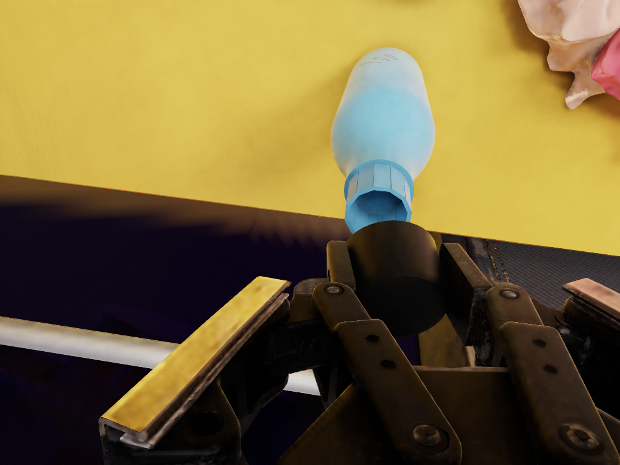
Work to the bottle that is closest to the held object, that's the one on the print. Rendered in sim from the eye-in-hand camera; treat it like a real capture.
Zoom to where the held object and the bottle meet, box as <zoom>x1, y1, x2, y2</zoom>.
<zoom>250, 100, 520, 370</zoom>
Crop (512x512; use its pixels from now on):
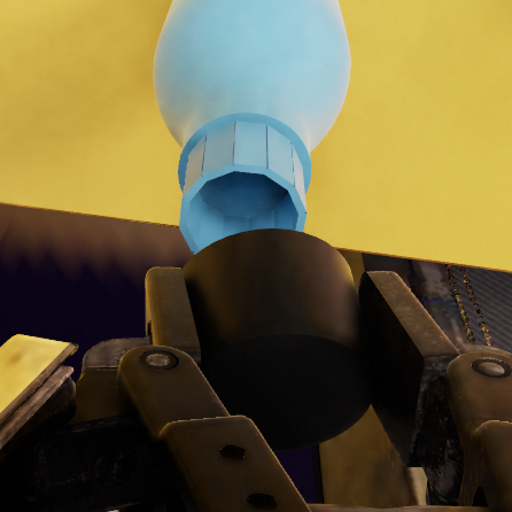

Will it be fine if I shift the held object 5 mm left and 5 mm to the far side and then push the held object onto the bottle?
No. Tilt the held object's tail end 7° left and 10° to the near side, pivoting on its leading end. Then make that move, and slide it straight on.

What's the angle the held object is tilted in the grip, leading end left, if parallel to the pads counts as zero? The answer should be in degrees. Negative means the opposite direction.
0

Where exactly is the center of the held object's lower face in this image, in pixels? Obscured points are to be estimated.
(261, 295)

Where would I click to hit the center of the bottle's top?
(241, 220)

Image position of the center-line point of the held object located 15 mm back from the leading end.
(270, 350)

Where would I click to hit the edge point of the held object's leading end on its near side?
(265, 227)

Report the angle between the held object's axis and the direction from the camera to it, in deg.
46

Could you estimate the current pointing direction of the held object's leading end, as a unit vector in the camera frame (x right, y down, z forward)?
[0.01, -0.68, 0.73]

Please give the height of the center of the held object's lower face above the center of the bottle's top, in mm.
39

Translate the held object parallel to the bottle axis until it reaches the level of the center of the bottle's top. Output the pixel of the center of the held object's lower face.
(260, 203)

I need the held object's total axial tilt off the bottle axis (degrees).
12

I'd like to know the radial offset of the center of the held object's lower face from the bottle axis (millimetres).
7
